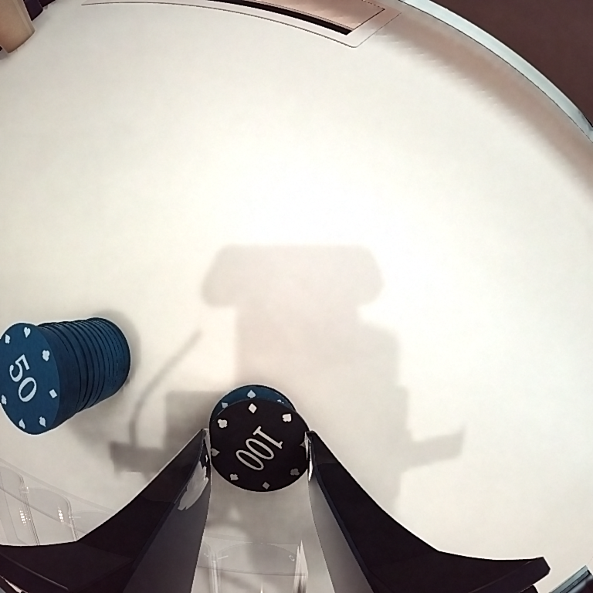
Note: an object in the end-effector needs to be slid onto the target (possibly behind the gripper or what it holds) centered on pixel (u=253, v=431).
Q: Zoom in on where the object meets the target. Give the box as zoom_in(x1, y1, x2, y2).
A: zoom_in(170, 360, 340, 530)
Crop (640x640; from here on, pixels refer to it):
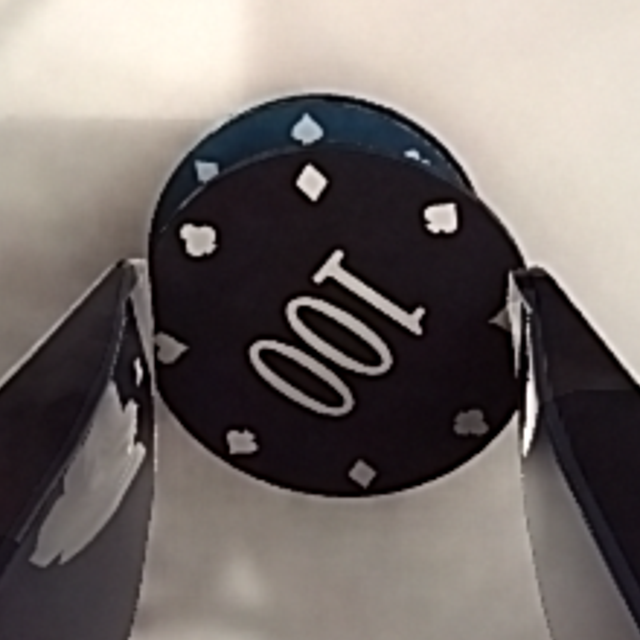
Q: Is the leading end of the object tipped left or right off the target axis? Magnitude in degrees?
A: Left, 1°
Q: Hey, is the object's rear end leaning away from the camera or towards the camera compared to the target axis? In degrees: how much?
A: Away, 6°
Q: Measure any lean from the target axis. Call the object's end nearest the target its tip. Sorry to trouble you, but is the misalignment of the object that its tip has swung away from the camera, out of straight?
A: No
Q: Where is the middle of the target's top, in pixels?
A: [316, 268]
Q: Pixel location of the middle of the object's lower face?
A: [338, 324]
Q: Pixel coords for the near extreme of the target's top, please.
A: [350, 106]
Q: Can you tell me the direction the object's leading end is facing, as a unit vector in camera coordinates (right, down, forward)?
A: [-0.07, 0.05, 1.00]
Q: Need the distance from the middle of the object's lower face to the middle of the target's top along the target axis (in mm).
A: 17 mm
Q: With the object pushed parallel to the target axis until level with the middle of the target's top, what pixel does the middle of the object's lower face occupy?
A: [346, 274]
